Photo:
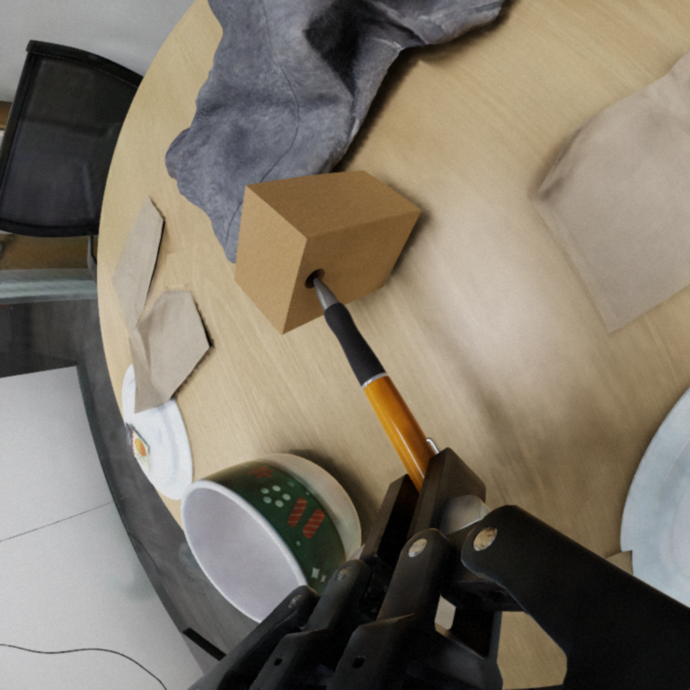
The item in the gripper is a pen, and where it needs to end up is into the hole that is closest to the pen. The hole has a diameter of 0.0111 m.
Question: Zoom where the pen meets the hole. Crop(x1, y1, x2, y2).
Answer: crop(260, 250, 380, 370)
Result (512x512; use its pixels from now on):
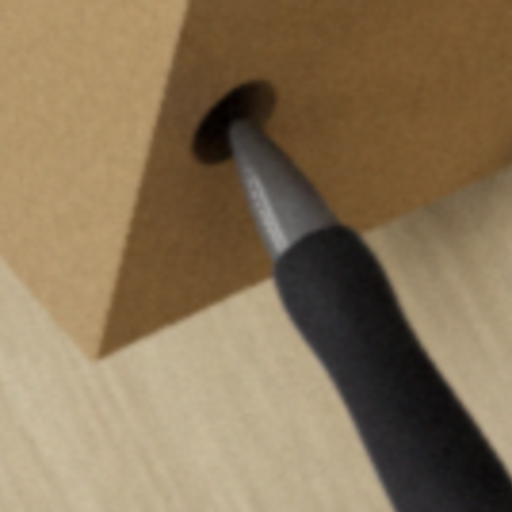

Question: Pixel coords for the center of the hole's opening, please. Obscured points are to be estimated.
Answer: (234, 123)

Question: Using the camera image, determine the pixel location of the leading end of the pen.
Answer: (239, 125)

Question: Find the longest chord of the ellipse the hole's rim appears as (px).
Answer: 109

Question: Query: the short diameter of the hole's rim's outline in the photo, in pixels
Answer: 53

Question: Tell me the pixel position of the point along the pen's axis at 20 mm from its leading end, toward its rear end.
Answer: (325, 274)

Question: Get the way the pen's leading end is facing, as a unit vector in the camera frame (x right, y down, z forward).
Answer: [-0.45, -0.80, 0.40]

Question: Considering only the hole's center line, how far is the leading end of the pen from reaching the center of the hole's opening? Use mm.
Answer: 0.4 mm

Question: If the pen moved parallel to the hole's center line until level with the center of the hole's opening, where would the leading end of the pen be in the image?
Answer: (236, 122)

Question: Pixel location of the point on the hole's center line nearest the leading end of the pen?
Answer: (237, 125)

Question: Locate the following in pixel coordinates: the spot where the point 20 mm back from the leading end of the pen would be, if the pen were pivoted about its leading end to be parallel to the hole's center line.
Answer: (368, 252)

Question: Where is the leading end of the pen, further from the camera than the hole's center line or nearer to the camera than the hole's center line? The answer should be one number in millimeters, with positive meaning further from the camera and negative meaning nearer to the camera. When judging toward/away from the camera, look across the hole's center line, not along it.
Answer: 0.2

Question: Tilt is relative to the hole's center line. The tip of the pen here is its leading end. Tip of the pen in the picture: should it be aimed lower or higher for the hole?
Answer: lower

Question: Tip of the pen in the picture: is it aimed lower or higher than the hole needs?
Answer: higher

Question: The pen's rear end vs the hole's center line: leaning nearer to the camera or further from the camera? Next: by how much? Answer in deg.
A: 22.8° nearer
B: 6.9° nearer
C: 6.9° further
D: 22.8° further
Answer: B

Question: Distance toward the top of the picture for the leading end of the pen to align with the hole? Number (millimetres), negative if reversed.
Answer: -0.1
